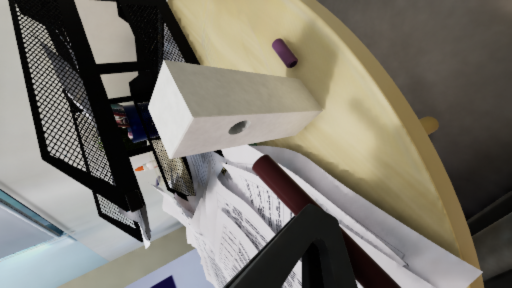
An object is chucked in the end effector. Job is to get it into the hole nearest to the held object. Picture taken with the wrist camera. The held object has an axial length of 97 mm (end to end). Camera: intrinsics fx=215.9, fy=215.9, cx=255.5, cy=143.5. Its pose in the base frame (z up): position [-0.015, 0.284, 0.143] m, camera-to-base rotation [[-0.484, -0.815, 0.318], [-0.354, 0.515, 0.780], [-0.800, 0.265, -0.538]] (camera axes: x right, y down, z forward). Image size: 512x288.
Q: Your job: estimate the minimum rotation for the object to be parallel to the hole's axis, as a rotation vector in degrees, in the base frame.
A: [0, 13, -6]
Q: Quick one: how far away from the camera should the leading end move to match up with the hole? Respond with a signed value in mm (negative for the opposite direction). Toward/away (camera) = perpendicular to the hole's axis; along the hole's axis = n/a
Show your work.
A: Leading end at (258, 160), hole at (239, 127)
Gap along the axis ≈ 24.1 mm
Pushed straight in, it lands at (236, 123)
Its miss has a component of 5.3 px towards the camera
Scale that way ≈ 0.76 px/mm
Offset = 5.3 / 0.76 = 7.0 mm
Answer: 7.0
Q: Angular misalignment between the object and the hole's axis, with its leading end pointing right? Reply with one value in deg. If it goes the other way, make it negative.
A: -14
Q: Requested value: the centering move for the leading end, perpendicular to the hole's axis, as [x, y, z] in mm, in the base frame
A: [0.0, 5.8, -3.8]
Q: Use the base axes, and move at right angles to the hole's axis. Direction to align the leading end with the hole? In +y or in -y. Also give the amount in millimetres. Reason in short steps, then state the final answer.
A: Move right ≈ 0.1 mm, along [0.00, -0.54, -0.84]
Move away from the camera ≈ 6.9 mm, along [0.00, 0.84, -0.54]
y: 0.1 × -0.54 + 6.9 × 0.84 = 5.7 mm
Answer: 5.7 mm +y
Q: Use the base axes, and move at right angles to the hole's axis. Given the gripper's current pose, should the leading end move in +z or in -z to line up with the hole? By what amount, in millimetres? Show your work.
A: Move right ≈ 0.1 mm, along [0.00, -0.54, -0.84]
Move away from the camera ≈ 6.9 mm, along [0.00, 0.84, -0.54]
z: 0.1 × -0.84 + 6.9 × -0.54 = -3.8 mm
Answer: 3.8 mm -z
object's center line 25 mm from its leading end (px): (294, 197)
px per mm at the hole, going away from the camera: 0.7
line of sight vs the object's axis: 78 degrees
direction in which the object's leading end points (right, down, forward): [-0.68, -0.68, 0.27]
